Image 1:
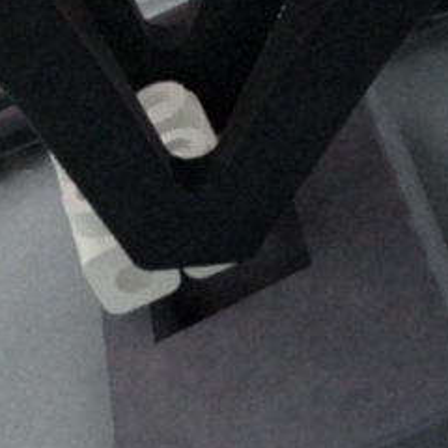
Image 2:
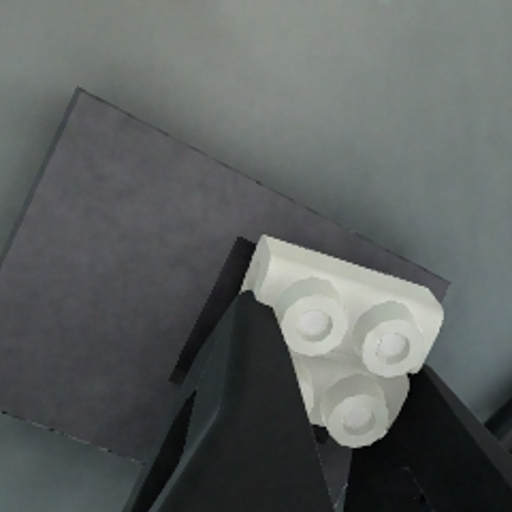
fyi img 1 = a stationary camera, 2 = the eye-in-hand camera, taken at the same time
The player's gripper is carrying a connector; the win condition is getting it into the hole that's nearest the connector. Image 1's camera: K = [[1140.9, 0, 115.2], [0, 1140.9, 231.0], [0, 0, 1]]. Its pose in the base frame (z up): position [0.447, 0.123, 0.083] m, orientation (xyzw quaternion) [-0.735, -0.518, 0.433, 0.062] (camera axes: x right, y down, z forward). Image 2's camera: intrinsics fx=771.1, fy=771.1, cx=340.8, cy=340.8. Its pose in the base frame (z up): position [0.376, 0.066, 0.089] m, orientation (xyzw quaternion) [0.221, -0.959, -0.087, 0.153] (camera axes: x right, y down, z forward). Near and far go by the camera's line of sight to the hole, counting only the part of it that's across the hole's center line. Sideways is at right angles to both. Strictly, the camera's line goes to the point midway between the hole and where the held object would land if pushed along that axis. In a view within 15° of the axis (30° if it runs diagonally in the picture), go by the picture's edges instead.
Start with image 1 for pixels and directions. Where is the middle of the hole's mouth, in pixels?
(215, 232)

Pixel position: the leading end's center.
(166, 224)

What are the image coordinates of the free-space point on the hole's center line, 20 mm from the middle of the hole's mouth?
(127, 141)

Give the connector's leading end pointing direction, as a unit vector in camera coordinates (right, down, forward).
[0.38, 0.67, 0.64]

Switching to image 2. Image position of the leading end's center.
(317, 324)

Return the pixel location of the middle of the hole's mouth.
(283, 345)

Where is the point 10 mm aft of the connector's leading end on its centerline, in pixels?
(331, 358)

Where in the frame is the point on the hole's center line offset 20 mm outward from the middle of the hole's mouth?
(315, 385)

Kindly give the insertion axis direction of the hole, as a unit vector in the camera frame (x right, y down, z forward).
[-0.26, -0.23, 0.94]

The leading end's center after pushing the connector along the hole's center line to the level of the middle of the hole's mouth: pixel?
(312, 319)

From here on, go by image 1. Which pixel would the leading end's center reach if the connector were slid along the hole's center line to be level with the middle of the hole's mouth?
(180, 238)

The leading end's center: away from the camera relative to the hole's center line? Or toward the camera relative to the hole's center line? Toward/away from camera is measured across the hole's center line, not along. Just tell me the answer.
away

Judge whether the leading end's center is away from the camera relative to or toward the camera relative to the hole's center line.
away

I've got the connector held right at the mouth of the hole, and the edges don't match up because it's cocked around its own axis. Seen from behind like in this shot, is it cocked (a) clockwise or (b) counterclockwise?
b
